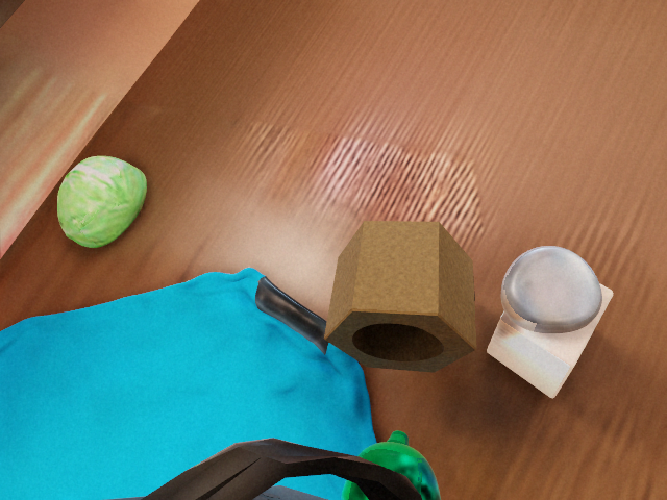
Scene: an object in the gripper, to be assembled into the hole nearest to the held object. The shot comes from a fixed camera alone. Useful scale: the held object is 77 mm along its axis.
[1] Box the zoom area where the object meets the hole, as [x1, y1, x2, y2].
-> [310, 270, 540, 500]
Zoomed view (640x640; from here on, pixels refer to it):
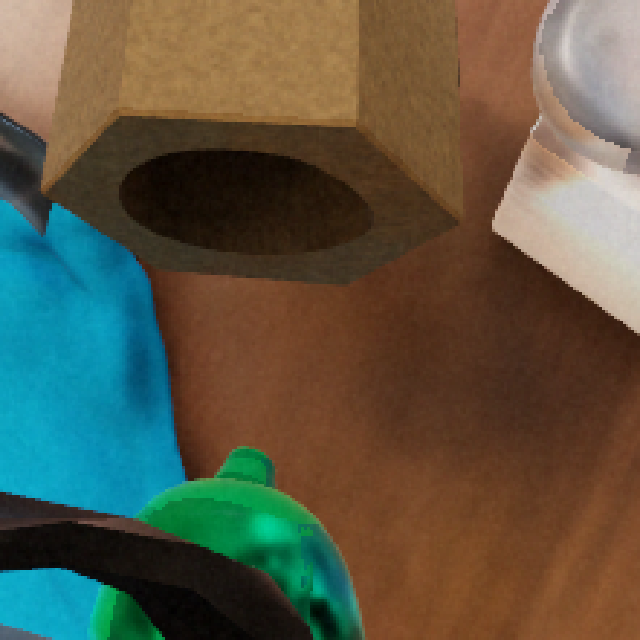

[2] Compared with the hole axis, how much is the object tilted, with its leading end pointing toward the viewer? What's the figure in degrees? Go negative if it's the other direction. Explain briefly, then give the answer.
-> If it were straight, the object would be seen about 75° from end-on
It's seen about 78° from end-on
Its back end leans 78 - 75 = 3° away from the viewer, so its leading end points toward the viewer
=> 3

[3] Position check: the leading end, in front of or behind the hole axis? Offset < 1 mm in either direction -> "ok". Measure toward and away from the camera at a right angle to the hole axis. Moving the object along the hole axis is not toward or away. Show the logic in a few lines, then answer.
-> Leading end at (251, 449), hole at (244, 208)
Gap along the axis ≈ 25.6 mm
Pushed straight in, it lands at (264, 226)
Its miss has a component of 15.5 px away from the viewer
Scale that way ≈ 3.58 px/mm
Offset = 15.5 / 3.58 = 4.3 mm
=> behind

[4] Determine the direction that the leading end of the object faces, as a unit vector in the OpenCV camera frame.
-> [0.19, -0.82, 0.54]

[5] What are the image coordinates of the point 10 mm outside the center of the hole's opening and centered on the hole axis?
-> (238, 291)

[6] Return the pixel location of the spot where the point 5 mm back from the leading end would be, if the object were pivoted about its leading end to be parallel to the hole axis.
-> (248, 499)

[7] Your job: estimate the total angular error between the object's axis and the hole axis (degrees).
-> 4°
